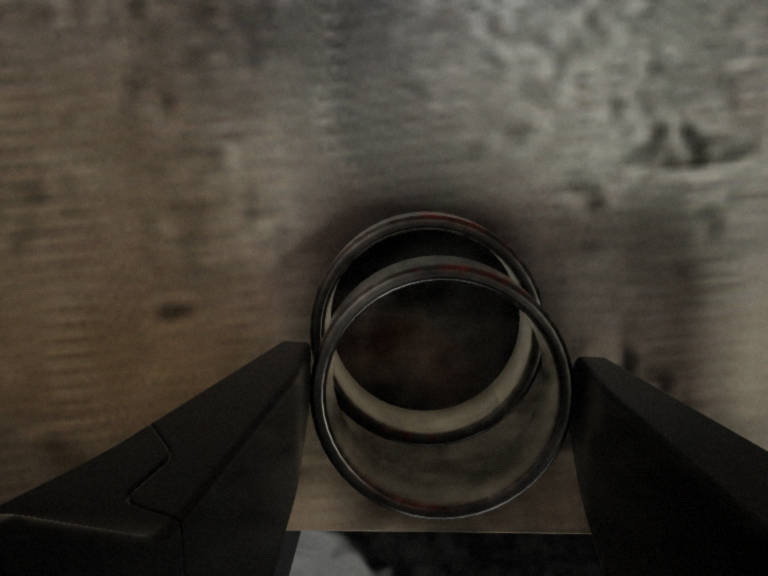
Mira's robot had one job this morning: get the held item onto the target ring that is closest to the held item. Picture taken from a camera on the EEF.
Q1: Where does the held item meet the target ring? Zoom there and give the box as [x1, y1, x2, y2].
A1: [260, 70, 720, 530]
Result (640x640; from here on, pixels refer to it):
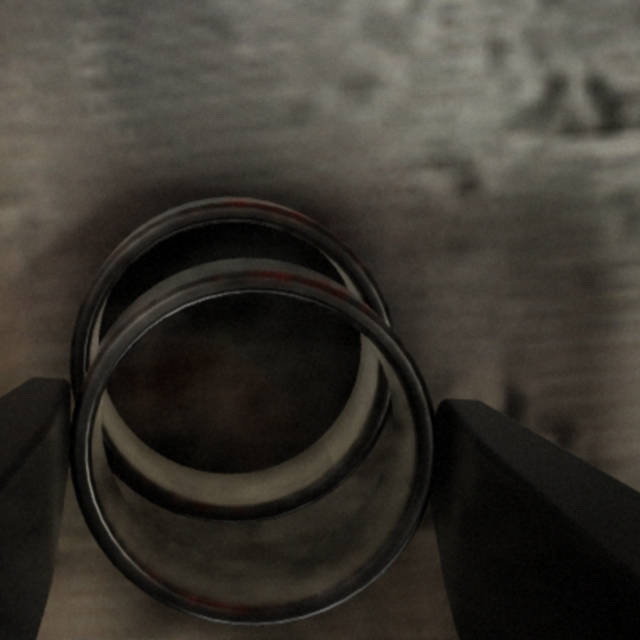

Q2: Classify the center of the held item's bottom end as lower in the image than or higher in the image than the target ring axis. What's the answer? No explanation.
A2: Lower
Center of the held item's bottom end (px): [246, 422]
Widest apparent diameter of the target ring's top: 332 px
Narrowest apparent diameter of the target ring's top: 320 px
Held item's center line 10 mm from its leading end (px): [252, 449]
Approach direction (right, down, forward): [0.02, -0.15, 0.99]
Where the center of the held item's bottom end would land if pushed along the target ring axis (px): [245, 418]
